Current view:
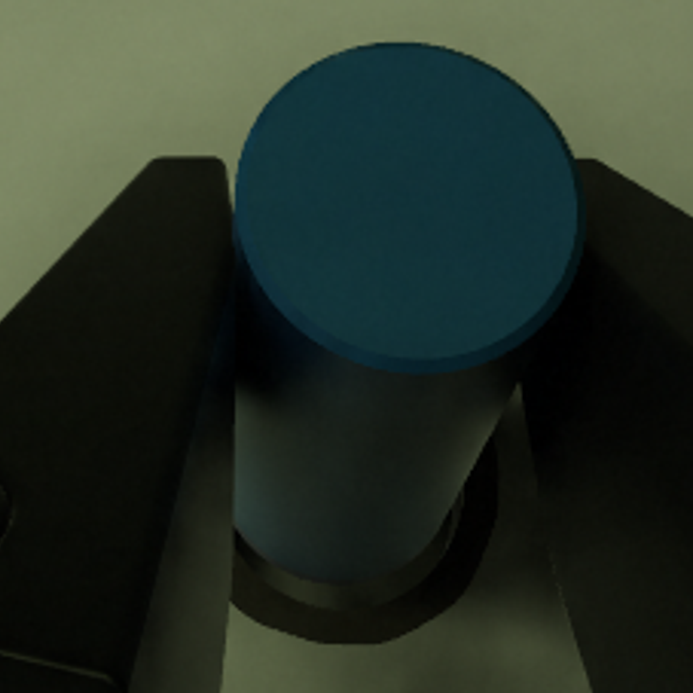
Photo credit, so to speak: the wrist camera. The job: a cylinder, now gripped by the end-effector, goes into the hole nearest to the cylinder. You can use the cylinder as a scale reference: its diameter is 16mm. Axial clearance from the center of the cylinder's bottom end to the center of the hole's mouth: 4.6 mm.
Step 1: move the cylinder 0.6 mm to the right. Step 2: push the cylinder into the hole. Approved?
No. Swing the cylinder's upper end 3° toward the bottom of the picture, pivoting on its lower end. Then make that move, and push it straight in.
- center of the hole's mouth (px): [338, 478]
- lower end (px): [333, 461]
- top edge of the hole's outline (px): [333, 352]
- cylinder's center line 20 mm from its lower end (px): [358, 376]
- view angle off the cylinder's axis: 14°
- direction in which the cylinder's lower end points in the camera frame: [0.01, 0.50, 0.86]
